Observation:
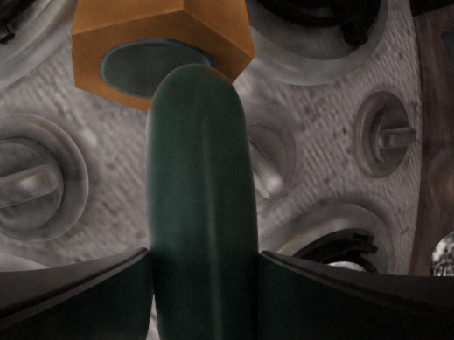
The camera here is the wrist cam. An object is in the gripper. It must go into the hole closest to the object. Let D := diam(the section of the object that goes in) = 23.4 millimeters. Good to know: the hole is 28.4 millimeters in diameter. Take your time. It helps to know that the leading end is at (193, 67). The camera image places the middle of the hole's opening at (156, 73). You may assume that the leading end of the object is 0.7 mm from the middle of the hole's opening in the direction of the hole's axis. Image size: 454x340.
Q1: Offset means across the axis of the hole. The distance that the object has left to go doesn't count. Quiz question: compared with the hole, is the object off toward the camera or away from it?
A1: Toward it
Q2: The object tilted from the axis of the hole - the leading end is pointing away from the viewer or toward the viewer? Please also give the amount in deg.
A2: 3 deg toward
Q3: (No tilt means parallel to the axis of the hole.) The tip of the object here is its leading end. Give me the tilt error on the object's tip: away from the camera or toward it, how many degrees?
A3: Toward the camera, 3°
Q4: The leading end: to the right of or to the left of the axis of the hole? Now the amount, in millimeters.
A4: 9.3 mm right
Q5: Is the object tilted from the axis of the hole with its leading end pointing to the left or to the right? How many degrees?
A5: 0 deg
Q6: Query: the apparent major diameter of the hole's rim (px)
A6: 107
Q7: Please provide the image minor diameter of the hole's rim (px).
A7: 55
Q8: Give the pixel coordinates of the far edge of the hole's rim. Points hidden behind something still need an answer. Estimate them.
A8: (159, 97)
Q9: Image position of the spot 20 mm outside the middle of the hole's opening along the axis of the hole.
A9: (156, 147)
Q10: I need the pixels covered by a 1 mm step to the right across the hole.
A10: 3.8
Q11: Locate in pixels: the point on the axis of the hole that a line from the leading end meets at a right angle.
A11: (156, 75)
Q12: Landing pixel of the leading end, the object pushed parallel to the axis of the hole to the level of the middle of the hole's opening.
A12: (193, 65)
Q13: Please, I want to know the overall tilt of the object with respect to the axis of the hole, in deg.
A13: 3
